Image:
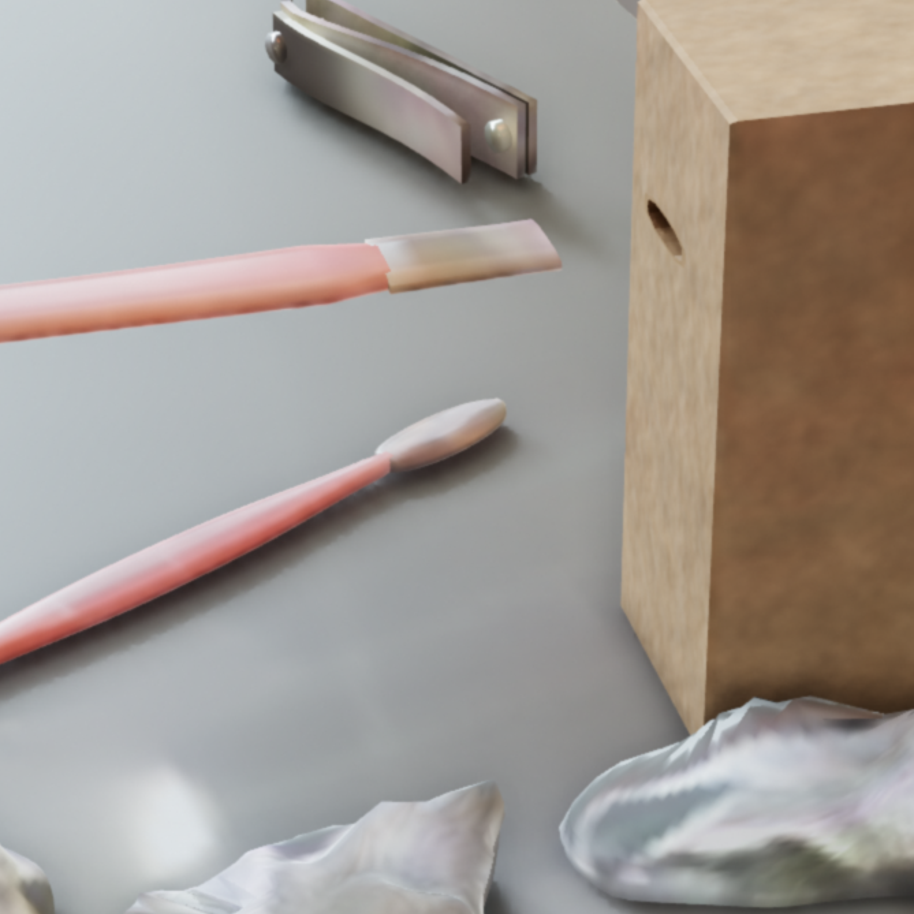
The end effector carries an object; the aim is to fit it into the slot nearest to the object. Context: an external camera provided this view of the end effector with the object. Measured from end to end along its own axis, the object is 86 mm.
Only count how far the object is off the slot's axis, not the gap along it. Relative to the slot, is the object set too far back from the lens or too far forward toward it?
Too far forward toward the lens, 3.8 mm.
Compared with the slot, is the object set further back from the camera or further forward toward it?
Further forward
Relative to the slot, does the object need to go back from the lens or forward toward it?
Back from the lens, 3.8 mm.
